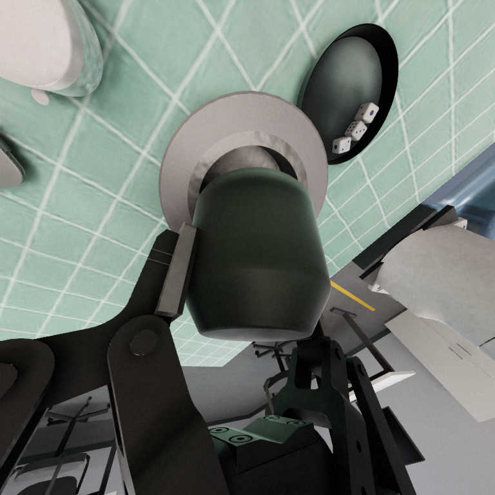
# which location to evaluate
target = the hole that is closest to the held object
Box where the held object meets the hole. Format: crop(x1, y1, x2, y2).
crop(120, 100, 400, 380)
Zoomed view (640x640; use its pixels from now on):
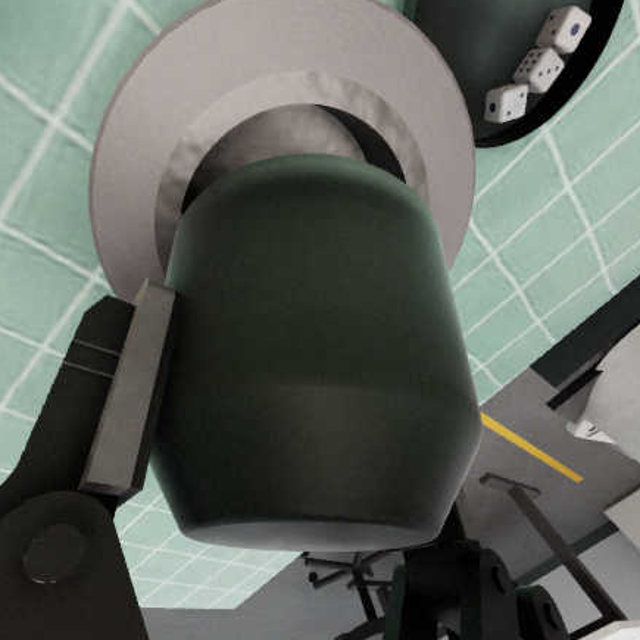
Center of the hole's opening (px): (301, 241)
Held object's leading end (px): (305, 281)
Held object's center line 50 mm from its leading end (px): (306, 450)
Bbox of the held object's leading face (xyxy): [172, 153, 441, 351]
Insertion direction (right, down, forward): [-0.22, -0.57, 0.79]
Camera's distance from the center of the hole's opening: 12.3 cm
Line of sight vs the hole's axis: 25°
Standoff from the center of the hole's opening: 18.7 mm
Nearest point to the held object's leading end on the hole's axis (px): (316, 264)
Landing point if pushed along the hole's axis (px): (291, 256)
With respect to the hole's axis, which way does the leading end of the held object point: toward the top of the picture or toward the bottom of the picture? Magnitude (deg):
Up, 19°
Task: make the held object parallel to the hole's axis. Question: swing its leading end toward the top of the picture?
No
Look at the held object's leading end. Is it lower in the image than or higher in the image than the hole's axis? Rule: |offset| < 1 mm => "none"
Lower
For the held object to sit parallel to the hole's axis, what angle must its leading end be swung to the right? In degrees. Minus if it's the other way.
-13
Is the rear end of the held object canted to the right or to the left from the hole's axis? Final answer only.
Left
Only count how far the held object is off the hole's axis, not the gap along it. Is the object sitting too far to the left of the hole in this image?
Yes
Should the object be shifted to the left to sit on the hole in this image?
No
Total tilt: 24°
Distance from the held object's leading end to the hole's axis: 5.9 mm
